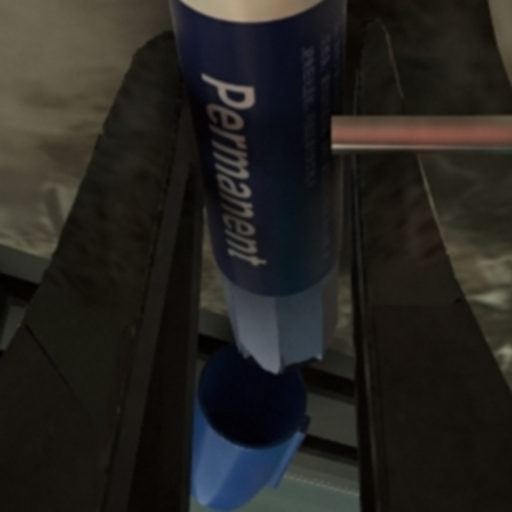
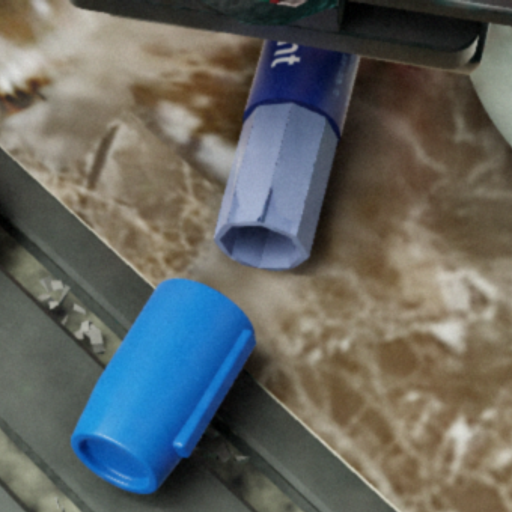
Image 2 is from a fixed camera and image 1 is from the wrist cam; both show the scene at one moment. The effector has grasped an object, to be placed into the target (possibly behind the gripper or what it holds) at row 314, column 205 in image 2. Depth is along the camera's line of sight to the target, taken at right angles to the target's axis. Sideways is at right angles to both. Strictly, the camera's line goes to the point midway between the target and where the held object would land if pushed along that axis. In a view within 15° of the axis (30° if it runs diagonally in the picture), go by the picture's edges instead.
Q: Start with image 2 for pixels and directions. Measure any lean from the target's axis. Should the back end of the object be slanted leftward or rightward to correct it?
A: It should be slanted rightward.

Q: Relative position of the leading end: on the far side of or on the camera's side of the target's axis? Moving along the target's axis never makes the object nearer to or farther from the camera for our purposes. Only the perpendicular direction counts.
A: far side

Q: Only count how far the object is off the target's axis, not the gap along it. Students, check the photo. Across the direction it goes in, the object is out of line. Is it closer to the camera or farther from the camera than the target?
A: Farther
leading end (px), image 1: (283, 322)
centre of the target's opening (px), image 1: (253, 391)
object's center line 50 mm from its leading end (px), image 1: (270, 147)
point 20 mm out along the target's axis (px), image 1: (275, 338)
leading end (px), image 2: (260, 247)
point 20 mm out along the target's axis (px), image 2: (254, 235)
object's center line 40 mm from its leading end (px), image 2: (304, 80)
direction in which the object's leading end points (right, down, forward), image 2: [-0.28, 0.87, -0.41]
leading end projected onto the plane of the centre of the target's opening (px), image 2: (212, 326)
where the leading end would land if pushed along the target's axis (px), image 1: (261, 376)

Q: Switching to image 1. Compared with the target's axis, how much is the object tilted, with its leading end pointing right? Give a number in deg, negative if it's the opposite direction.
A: 12
